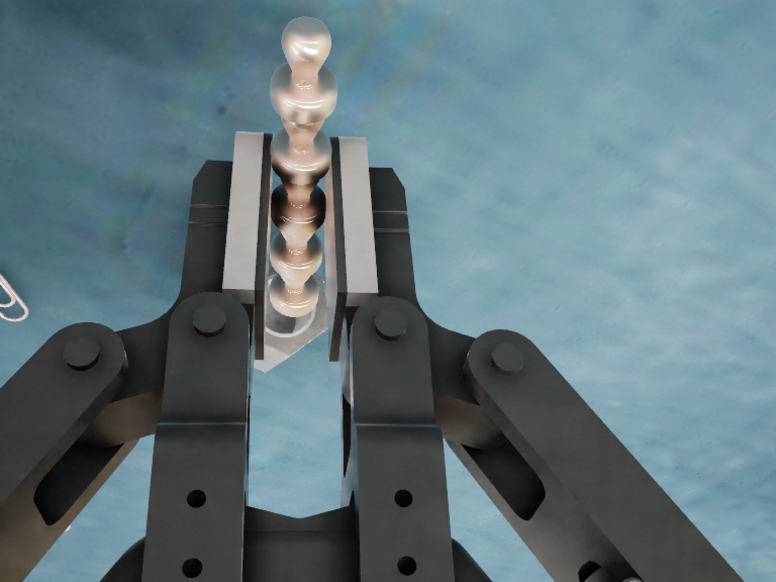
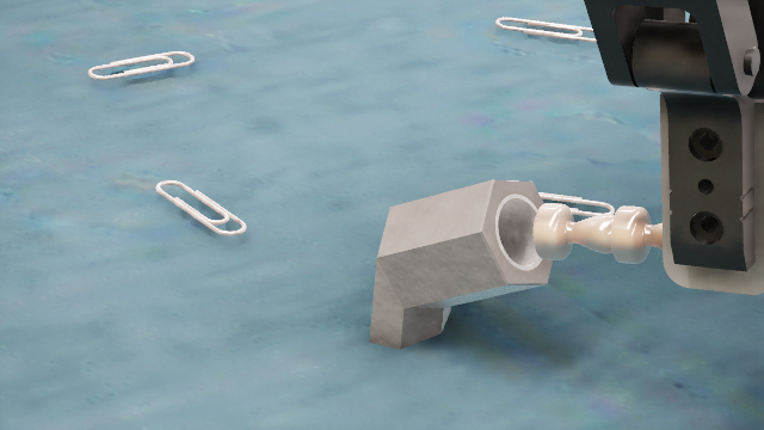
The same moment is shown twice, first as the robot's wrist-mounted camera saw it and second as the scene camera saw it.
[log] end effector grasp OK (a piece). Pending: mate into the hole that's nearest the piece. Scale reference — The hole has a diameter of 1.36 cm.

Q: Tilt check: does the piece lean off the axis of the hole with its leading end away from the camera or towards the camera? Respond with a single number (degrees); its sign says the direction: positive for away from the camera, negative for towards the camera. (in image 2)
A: -16

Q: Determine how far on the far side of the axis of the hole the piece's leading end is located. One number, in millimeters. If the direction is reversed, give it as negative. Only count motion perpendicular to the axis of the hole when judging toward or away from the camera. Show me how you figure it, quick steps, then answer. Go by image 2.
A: Image 2: leading end at x=542, y=231, hole at x=521, y=232
Image 1: leading end at x=294, y=297, hole at x=284, y=305
Let g be the gap along the axis, d the offset away from image 2's camera, and s the offset downward in image 2
s ≈ 0.8 mm
In image 2 it looks 4.1 mm out along the axis: 0.78 g + 0.63 d = 4.1
In image 1 it looks 0.2 mm across the axis (down is positive): -0.85 d - 0.53 s = 0.2
Solving: g = 5.8 mm, d = -0.7 mm
Answer: -0.7

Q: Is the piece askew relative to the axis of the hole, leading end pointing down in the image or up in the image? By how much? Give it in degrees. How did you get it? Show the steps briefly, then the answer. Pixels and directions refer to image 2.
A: Leading end at x=542, y=231
20 mm back along its center line: x=638, y=235
If it were straight, that would be at x=622, y=211
The difference has a component of 26.9 px down in the image
At about 5.22 px/mm, that's 26.9 / 5.22 = 5.2 mm
Its tail end leans asin(5.2 / 20) = 15° that way, so its leading end points up in the image
Answer: up, 15°

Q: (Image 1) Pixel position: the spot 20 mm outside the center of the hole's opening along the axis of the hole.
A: x=305, y=285

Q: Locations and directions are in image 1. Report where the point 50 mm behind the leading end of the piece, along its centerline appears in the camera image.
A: x=300, y=155

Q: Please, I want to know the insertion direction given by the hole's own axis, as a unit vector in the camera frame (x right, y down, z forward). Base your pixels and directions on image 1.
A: [-0.33, 0.22, 0.92]

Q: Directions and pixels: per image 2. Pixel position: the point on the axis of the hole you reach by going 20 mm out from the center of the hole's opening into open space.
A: x=599, y=212

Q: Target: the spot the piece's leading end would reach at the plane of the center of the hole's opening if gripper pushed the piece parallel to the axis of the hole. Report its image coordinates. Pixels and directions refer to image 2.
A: x=519, y=236

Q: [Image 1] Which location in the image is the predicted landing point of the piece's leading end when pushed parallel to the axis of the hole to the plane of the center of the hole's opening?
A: x=288, y=302
